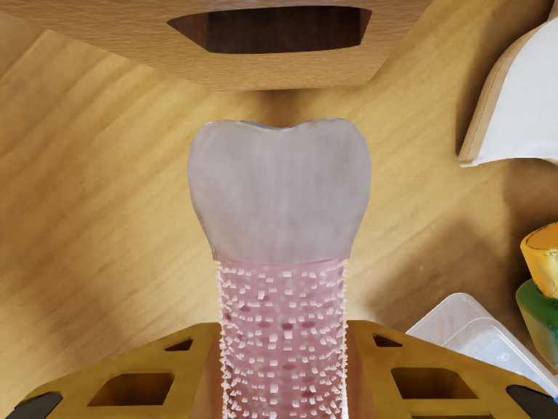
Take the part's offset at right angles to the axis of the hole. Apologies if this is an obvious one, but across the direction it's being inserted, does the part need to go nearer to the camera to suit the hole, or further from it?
nearer
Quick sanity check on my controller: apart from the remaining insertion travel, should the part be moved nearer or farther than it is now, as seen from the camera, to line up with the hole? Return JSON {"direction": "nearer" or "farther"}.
{"direction": "nearer"}
